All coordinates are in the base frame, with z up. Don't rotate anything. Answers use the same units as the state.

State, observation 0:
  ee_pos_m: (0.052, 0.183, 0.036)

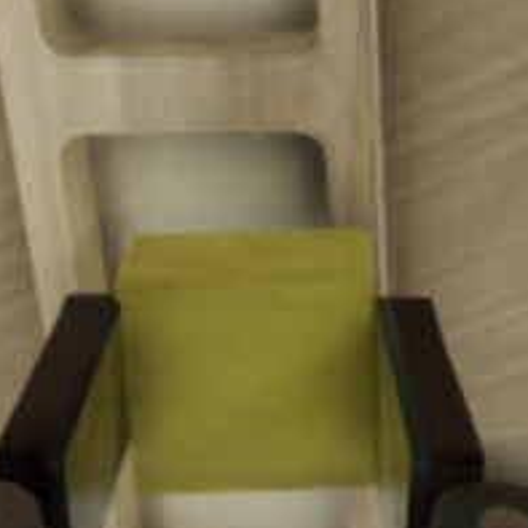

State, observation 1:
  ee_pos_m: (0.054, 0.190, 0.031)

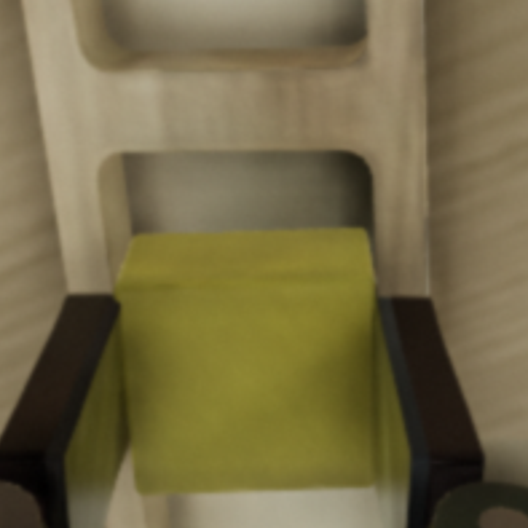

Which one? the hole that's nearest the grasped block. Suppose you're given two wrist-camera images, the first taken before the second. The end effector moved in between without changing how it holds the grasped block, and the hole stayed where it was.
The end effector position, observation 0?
(0.052, 0.183, 0.036)
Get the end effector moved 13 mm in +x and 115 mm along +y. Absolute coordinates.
(0.067, 0.305, 0.031)
